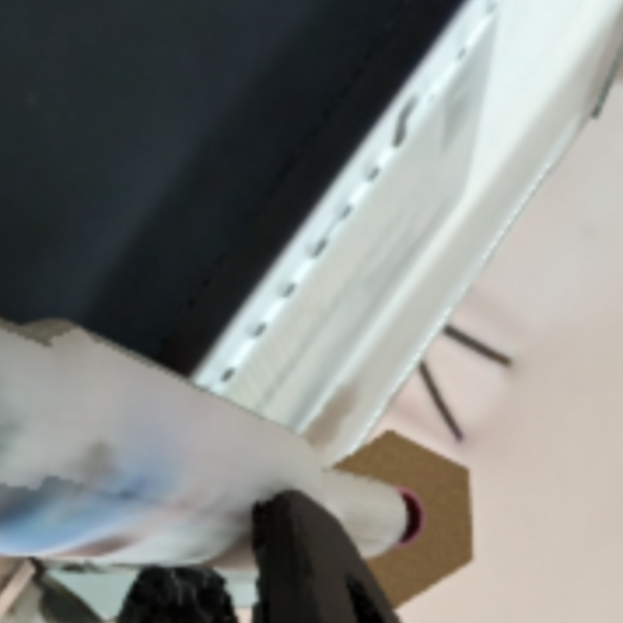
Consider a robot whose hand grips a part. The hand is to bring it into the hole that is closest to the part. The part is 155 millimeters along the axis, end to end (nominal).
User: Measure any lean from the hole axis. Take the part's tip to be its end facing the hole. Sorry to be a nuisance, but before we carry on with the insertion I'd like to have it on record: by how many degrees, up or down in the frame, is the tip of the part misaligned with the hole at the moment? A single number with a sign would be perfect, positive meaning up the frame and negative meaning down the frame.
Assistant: -5°
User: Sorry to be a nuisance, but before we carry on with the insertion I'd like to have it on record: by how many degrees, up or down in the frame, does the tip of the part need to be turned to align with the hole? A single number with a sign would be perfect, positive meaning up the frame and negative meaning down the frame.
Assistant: +5°
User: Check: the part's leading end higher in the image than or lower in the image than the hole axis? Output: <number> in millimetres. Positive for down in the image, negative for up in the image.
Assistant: 1
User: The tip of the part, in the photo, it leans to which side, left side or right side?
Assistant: right
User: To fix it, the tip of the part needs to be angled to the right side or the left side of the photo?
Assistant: It needs to be angled to the left side.
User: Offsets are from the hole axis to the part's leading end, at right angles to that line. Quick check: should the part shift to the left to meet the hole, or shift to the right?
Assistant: It should shift to the left.
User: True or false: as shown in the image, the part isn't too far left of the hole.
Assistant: True
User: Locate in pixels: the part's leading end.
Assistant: (368, 518)
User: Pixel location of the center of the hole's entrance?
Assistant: (393, 518)
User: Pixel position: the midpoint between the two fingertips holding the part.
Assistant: (239, 530)
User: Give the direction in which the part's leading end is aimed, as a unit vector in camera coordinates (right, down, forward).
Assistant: [0.36, 0.17, 0.92]
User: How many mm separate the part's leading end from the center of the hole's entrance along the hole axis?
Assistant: Can't tell exactly when looking along the axis: roughly 123 to 158 mm. A look from the side would settle it.
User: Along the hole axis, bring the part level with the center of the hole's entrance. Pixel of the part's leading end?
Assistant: (413, 521)
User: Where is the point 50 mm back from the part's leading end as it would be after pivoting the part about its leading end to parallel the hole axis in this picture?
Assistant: (330, 516)
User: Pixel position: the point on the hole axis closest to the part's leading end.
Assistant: (333, 512)
